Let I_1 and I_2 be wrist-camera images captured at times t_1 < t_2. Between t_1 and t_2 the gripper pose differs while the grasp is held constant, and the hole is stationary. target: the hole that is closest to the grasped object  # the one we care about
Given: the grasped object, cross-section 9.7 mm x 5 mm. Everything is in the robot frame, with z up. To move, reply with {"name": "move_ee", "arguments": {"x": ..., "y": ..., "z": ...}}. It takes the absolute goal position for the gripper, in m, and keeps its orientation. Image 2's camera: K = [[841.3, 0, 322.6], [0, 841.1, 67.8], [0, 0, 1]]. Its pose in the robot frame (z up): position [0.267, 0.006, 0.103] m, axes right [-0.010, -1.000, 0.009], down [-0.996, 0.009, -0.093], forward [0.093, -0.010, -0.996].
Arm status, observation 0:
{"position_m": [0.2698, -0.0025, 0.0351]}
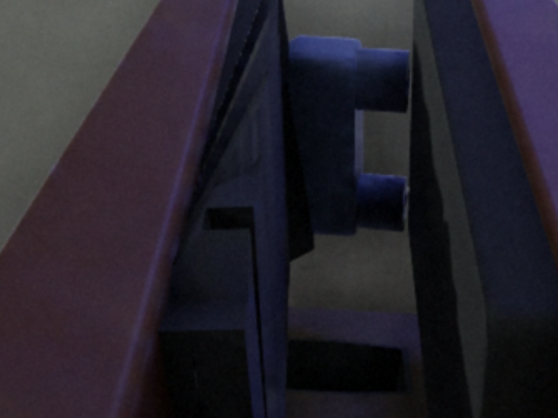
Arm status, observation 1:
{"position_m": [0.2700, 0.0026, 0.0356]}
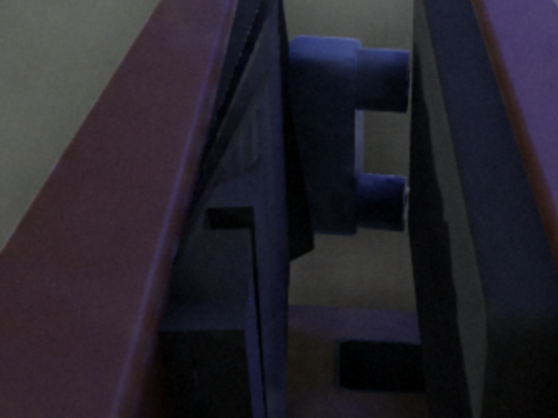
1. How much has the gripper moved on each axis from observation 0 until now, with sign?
[0.0002, 0.0051, 0.0005]
